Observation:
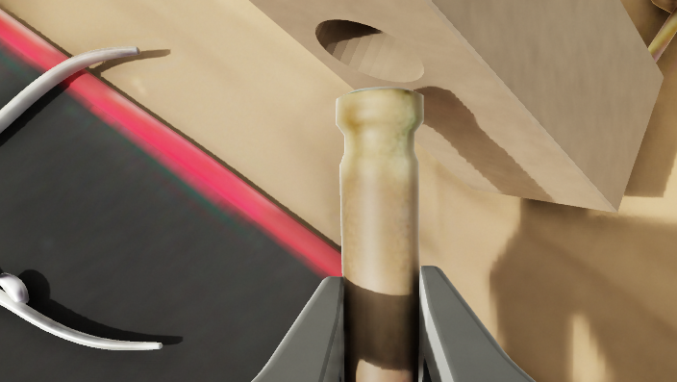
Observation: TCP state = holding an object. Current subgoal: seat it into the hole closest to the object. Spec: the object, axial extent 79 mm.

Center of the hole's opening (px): [368, 52]
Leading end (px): [379, 92]
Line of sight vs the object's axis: 79 degrees
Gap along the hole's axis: 5.9 mm
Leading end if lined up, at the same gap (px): [355, 82]
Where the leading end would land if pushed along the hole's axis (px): [392, 61]
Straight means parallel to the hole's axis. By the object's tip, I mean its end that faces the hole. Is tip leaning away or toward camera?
toward
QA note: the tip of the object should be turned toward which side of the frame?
Right
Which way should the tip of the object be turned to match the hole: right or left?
Right
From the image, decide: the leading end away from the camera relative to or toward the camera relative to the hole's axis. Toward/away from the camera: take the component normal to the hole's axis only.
Toward
